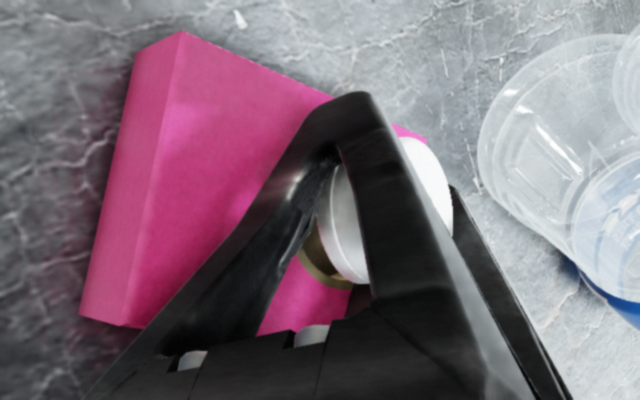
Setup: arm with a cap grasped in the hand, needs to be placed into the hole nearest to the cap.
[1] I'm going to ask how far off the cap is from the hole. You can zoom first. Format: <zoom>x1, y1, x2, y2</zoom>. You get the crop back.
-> <zoom>200, 100, 470, 370</zoom>
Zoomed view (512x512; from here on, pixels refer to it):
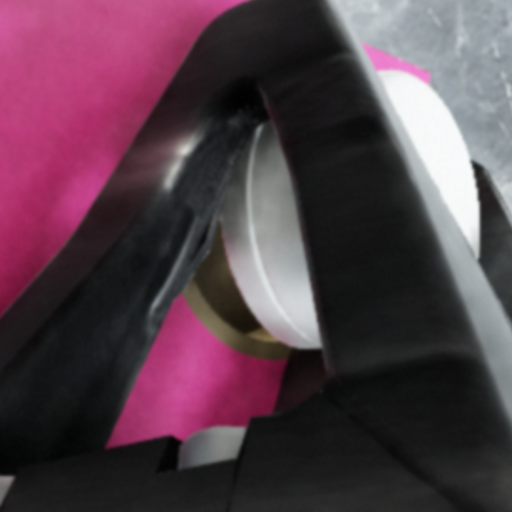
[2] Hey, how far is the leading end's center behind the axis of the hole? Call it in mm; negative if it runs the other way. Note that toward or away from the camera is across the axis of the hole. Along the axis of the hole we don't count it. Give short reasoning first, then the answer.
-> Leading end at [297, 218], hole at [280, 213]
Gap along the axis ≈ 10.4 mm
Pushed straight in, it lands at [239, 220]
Its miss has a component of 41.1 px toward the viewer
Scale that way ≈ 6.14 px/mm
Offset = 41.1 / 6.14 = 6.7 mm
Answer: -6.7
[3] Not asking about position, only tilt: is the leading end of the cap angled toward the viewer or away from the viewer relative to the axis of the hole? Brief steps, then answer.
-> If it were straight, the cap would be seen about 42° from end-on
It's seen about 56° from end-on
Its rear end leans 56 - 42 = 14° away from the viewer, so its leading end points toward the viewer
Answer: Toward
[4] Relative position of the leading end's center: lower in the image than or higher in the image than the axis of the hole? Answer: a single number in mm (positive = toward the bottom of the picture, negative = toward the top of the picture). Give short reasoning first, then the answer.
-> Leading end at [297, 218], hole at [280, 213]
Gap along the axis ≈ 10.4 mm
Pushed straight in, it lands at [239, 220]
Its miss has a component of 5.1 px toward the bottom of the picture
Scale that way ≈ 8.11 px/mm
Offset = 5.1 / 8.11 = 0.6 mm
Answer: 0.6
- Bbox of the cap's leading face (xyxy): [217, 91, 364, 349]
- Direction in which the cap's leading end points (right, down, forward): [-0.79, 0.13, 0.59]
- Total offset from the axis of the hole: 6.7 mm
